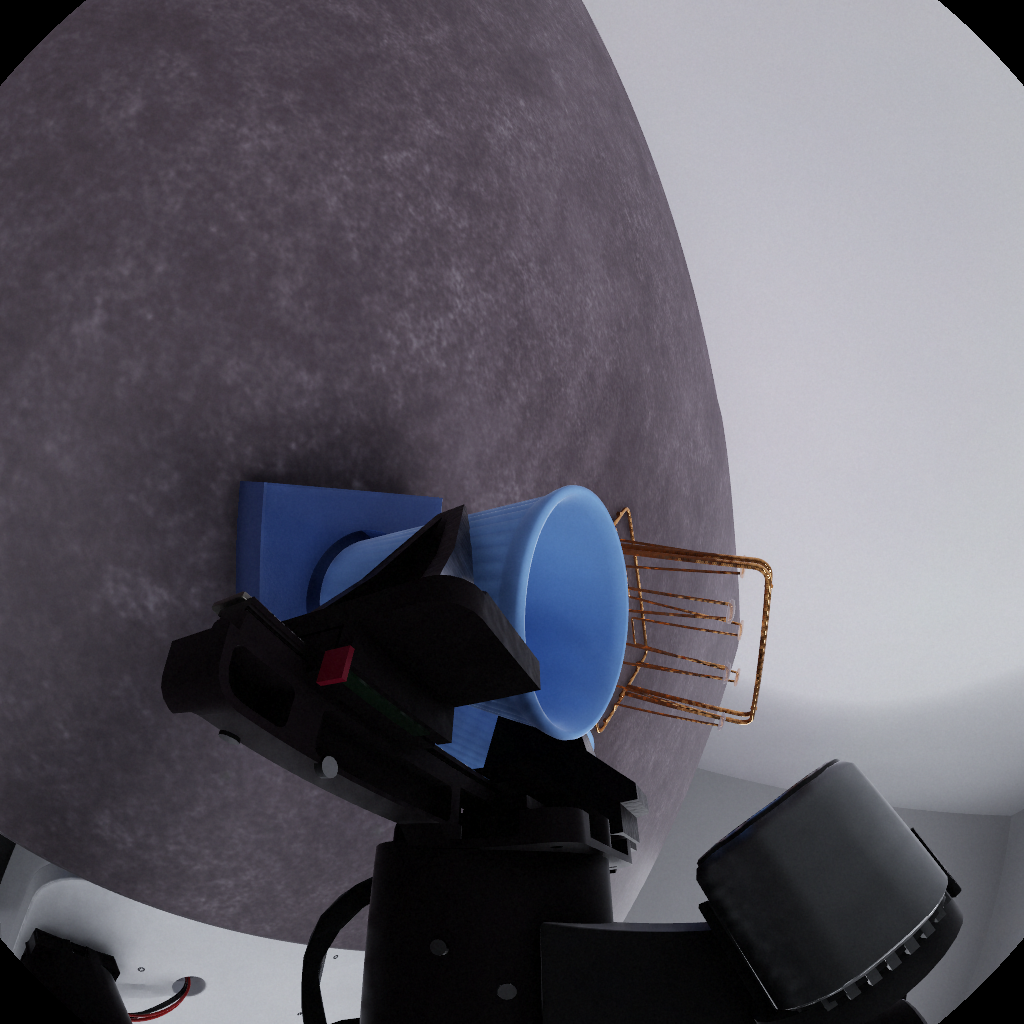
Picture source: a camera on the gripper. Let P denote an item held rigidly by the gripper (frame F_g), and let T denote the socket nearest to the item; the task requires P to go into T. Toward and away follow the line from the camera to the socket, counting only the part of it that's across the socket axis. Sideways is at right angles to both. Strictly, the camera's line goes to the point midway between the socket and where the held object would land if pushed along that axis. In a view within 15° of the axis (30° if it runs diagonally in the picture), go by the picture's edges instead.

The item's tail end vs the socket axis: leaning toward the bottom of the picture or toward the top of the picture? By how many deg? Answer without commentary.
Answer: 10° up
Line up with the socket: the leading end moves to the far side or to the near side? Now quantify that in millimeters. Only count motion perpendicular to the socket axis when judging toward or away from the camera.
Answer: 2.5 mm to the far side
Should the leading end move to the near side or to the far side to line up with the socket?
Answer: far side
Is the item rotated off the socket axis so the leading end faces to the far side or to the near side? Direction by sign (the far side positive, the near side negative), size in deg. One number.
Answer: -1
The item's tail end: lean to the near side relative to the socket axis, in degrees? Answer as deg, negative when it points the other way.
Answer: -1
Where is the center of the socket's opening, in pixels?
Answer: (366, 597)
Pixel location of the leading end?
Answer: (368, 601)
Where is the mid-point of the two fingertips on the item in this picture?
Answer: (494, 581)
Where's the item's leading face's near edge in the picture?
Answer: (320, 582)
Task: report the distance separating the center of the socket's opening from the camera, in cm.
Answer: 21.5 cm
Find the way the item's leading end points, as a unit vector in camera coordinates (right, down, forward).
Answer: [-0.84, 0.08, 0.54]
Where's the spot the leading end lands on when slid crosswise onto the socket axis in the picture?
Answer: (374, 600)
